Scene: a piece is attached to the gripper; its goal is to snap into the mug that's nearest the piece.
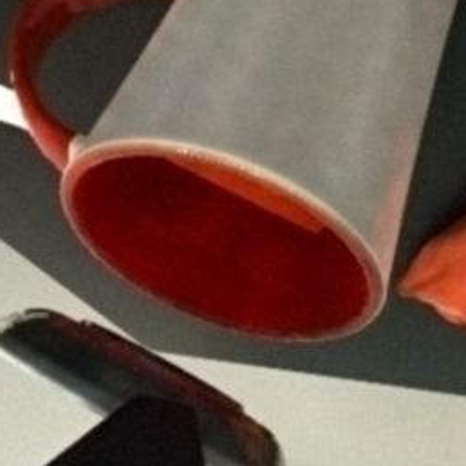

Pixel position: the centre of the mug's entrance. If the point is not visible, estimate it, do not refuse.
(211, 265)
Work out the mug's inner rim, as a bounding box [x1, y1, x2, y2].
[71, 159, 368, 337]
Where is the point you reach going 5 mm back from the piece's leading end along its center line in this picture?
(154, 380)
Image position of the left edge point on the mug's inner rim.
(70, 206)
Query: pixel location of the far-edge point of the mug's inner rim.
(190, 314)
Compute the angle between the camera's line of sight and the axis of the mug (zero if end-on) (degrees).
65 deg
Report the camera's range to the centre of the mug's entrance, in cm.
15.5 cm
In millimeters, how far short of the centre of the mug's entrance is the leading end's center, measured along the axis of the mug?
31.6 mm
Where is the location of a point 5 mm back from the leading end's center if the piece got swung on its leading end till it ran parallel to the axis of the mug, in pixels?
(156, 381)
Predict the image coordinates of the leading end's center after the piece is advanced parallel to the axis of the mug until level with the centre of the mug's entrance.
(209, 257)
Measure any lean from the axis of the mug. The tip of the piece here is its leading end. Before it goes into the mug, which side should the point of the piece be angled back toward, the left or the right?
It should be angled back toward the left.
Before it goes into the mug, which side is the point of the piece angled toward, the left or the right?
It's angled toward the right.
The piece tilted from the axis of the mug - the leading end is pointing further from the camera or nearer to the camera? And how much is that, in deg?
Nearer, 12 deg
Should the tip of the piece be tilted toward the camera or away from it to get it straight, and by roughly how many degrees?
Away from the camera, 12°
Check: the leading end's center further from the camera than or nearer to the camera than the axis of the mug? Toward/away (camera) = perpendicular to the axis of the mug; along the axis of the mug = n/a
Nearer
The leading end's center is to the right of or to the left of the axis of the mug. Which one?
Left
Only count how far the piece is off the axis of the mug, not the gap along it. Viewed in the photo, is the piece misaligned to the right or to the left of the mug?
Left
